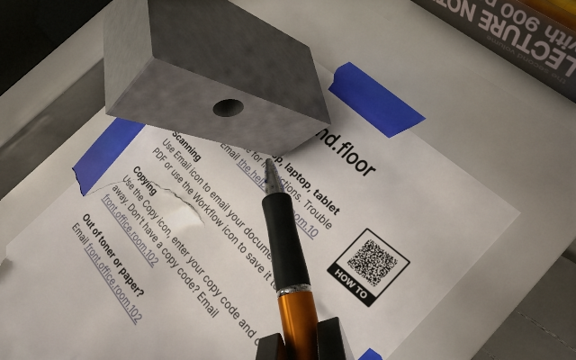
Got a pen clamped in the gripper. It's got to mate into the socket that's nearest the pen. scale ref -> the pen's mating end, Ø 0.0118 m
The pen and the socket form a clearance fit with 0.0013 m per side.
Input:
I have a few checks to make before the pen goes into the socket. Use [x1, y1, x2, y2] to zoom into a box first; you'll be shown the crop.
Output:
[140, 0, 410, 270]
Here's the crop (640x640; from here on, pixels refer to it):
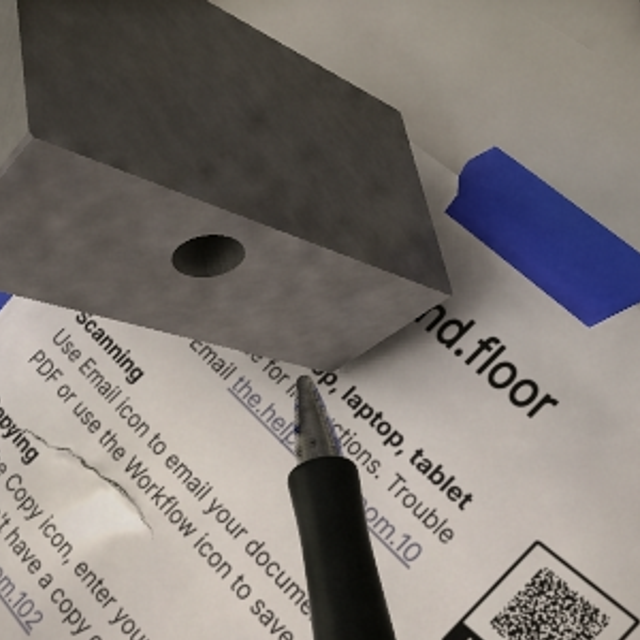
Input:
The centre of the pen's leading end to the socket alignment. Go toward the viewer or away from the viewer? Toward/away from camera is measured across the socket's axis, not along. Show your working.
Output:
Leading end at [303, 378], socket at [208, 256]
Gap along the axis ≈ 33.7 mm
Pushed straight in, it lands at [270, 218]
Its miss has a component of 27.6 px toward the viewer
Scale that way ≈ 3.07 px/mm
Offset = 27.6 / 3.07 = 9.0 mm
So: Away
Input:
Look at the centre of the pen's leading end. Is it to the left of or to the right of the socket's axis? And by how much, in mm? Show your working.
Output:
Leading end at [303, 378], socket at [208, 256]
Gap along the axis ≈ 33.7 mm
Pushed straight in, it lands at [270, 218]
Its miss has a component of 68.0 px to the right
Scale that way ≈ 5.27 px/mm
Offset = 68.0 / 5.27 = 12.9 mm
So: Right, 12.9 mm
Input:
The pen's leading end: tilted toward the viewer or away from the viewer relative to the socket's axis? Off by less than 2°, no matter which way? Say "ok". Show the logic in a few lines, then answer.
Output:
If it were straight, the pen would be seen about 65° from end-on
It's seen about 58° from end-on
Its back end leans 65 - 58 = 7° toward the viewer, so its leading end points away from the viewer
So: Away
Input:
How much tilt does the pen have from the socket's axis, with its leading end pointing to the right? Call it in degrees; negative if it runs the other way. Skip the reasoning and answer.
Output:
+1
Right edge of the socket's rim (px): [245, 250]
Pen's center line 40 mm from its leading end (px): [346, 599]
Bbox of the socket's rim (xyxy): [171, 234, 245, 277]
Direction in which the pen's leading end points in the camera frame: [-0.19, -0.86, 0.47]
